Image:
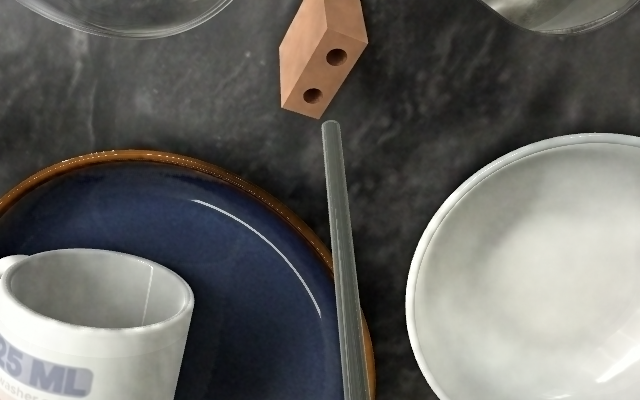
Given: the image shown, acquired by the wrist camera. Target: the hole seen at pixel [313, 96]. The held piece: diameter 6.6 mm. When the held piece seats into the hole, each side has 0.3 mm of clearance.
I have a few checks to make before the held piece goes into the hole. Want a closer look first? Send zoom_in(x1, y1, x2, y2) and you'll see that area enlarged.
zoom_in(260, 60, 390, 190)
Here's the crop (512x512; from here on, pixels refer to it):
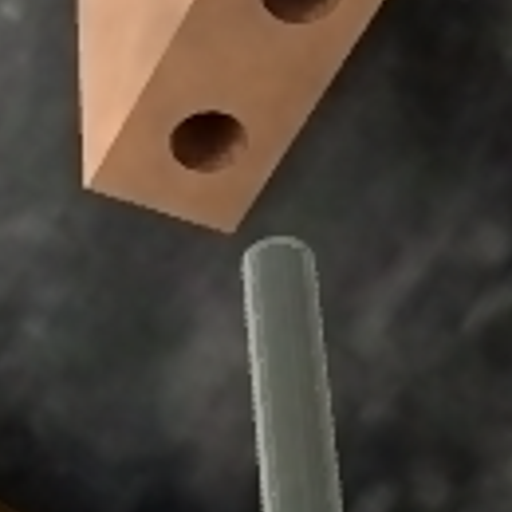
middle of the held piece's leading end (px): (278, 262)
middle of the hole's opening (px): (209, 142)
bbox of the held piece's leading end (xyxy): [242, 236, 313, 288]
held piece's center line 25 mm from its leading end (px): (298, 468)
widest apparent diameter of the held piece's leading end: 72 px
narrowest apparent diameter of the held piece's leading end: 51 px
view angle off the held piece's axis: 44°
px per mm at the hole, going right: 10.9
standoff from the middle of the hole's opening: 8.6 mm
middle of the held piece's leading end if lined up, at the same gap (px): (214, 206)
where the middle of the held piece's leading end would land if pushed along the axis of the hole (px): (271, 198)
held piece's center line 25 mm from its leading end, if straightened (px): (300, 467)
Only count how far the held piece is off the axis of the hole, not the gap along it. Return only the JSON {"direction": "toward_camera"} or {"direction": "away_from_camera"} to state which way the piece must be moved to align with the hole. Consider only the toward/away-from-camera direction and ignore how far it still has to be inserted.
{"direction": "toward_camera"}
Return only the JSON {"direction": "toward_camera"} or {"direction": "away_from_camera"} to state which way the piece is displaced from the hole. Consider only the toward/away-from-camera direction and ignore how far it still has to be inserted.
{"direction": "away_from_camera"}
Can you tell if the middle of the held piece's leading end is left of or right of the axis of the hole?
right
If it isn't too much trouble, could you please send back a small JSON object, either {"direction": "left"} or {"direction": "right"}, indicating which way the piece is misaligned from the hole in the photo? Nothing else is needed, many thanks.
{"direction": "right"}
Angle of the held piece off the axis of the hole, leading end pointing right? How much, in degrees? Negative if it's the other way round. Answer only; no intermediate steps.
0
